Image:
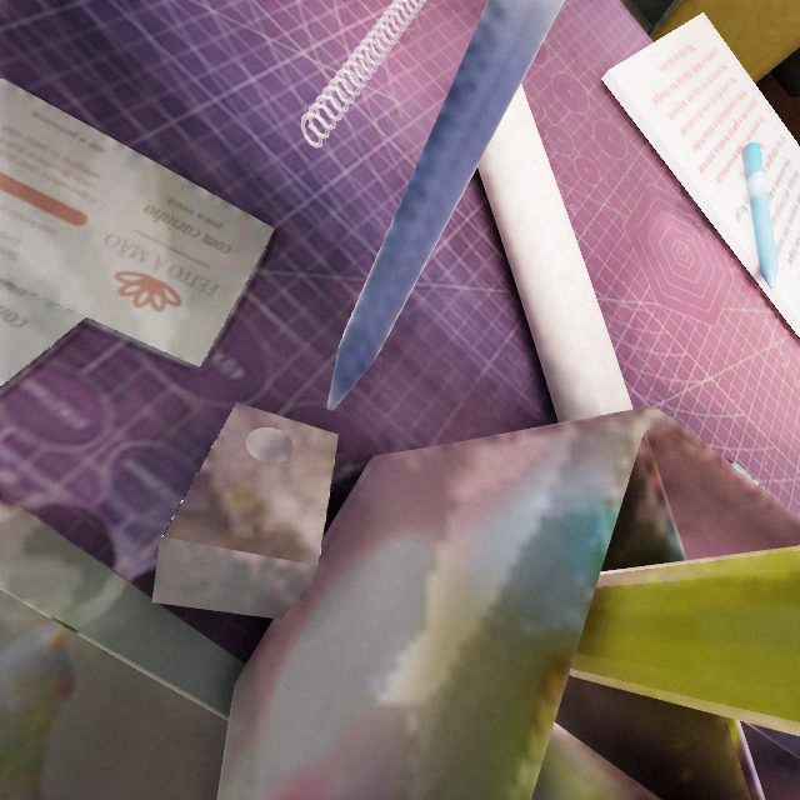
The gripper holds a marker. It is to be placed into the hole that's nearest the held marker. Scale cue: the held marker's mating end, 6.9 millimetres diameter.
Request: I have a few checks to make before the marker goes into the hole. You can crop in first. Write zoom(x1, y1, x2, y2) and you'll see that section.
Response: zoom(180, 310, 400, 530)
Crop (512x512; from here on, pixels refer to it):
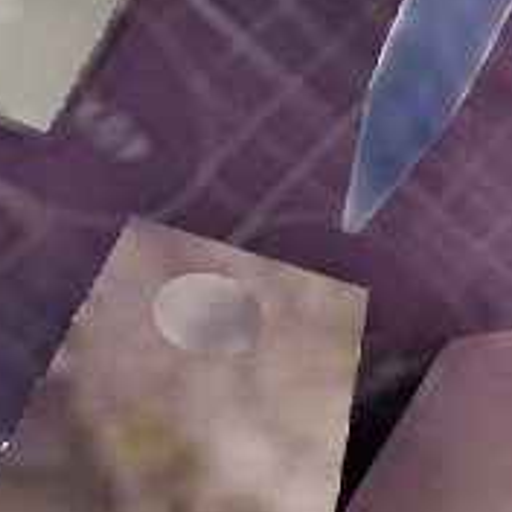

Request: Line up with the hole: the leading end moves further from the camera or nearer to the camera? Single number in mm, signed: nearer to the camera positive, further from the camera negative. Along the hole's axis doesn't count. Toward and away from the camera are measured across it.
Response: -0.5

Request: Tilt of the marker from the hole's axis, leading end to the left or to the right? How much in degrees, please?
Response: 0.3 degrees right

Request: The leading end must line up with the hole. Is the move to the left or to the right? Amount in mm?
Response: 8.5 mm left

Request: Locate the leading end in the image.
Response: (350, 227)

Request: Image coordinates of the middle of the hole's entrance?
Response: (210, 312)

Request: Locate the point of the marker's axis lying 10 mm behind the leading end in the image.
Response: (391, 142)

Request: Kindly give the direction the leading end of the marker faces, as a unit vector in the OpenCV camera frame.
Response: [-0.44, 0.70, 0.56]

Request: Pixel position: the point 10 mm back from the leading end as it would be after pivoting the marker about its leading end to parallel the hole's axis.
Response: (392, 141)

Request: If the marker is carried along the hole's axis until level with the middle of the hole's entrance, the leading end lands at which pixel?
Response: (292, 346)

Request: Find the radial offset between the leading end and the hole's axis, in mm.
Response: 8.5
